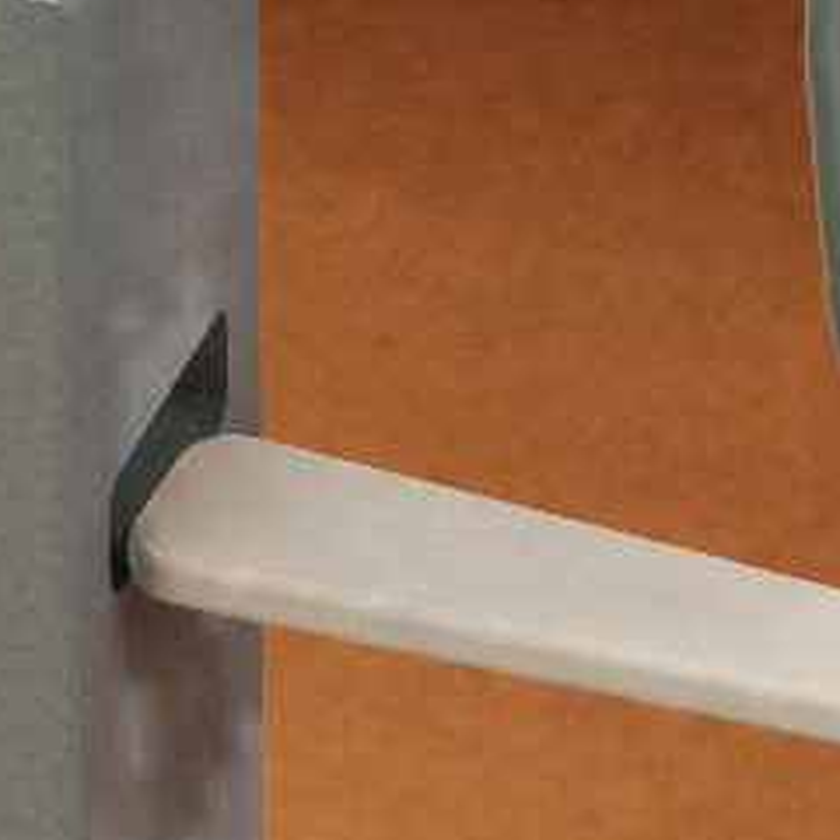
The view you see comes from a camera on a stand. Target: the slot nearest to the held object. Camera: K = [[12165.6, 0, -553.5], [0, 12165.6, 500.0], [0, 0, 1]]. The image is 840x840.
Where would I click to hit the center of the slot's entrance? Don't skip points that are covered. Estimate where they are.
[169, 451]

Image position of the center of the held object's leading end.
[155, 506]

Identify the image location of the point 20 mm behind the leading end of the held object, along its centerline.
[535, 595]

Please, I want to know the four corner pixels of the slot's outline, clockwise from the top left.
[227, 298], [227, 415], [110, 606], [108, 489]

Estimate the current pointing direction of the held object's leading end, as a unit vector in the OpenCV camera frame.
[-0.91, -0.22, 0.36]

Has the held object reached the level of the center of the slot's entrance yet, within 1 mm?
yes

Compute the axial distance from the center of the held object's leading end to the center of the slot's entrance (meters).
0.0001

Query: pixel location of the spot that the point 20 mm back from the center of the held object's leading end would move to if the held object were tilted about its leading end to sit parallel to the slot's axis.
[537, 596]

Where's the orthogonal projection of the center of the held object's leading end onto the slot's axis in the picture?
[171, 452]

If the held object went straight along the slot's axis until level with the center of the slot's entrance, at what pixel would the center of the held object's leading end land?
[152, 505]

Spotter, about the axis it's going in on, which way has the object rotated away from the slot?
Clockwise

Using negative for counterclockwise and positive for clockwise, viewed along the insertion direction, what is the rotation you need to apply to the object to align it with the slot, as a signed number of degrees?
-2.8°

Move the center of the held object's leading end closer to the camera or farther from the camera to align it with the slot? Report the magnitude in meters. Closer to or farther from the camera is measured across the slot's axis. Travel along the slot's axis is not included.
0.0006 m farther

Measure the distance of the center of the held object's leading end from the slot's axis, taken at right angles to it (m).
0.0029
